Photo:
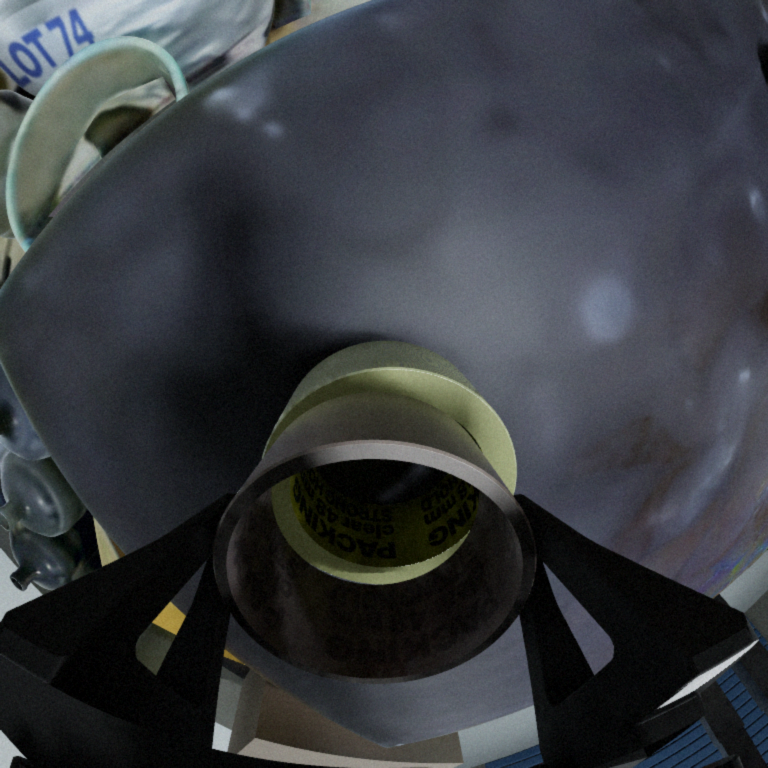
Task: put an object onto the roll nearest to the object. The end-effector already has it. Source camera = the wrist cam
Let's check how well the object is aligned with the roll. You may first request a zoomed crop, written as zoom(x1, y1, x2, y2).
zoom(70, 290, 530, 750)
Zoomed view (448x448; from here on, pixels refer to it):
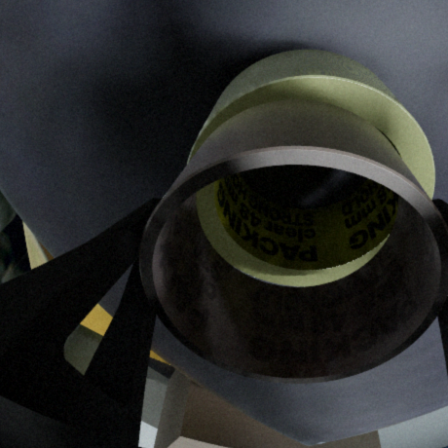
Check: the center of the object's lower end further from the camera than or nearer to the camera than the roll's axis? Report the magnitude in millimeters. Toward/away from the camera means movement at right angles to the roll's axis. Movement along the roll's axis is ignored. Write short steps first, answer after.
Leading end at [297, 210], roll at [312, 201]
Gap along the axis ≈ 6.5 mm
Pushed straight on, it lands at [296, 200]
Its miss has a component of 1.5 px nearer to the camera
Scale that way ≈ 2.11 px/mm
Offset = 1.5 / 2.11 = 0.7 mm
Answer: 0.7 mm nearer
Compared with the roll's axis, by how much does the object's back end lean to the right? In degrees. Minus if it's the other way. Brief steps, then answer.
Leading end at [297, 210]
30 mm back along its center line: [296, 257]
If it were straight, that would be at [299, 266]
The difference has a component of 1.9 px to the left
At about 3.33 px/mm, that's 1.9 / 3.33 = 0.6 mm
Its back end leans asin(0.6 / 30) = 1° that way, so its leading end points to the right
Answer: -1
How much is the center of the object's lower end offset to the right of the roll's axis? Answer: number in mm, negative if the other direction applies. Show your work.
Leading end at [297, 210], roll at [312, 201]
Gap along the axis ≈ 6.5 mm
Pushed straight on, it lands at [296, 200]
Its miss has a component of 15.3 px to the left
Scale that way ≈ 2.59 px/mm
Offset = 15.3 / 2.59 = 5.9 mm
Answer: -5.9
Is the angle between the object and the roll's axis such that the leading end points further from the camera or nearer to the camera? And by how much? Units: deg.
6° further
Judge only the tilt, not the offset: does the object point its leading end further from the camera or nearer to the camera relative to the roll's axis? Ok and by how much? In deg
6° further
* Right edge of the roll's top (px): [435, 187]
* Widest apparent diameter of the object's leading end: 222 px
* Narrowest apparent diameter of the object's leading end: 194 px
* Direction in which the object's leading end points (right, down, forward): [-0.02, -0.19, 0.98]
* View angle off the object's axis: 29°
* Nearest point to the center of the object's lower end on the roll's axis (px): [313, 210]
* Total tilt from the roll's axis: 7°
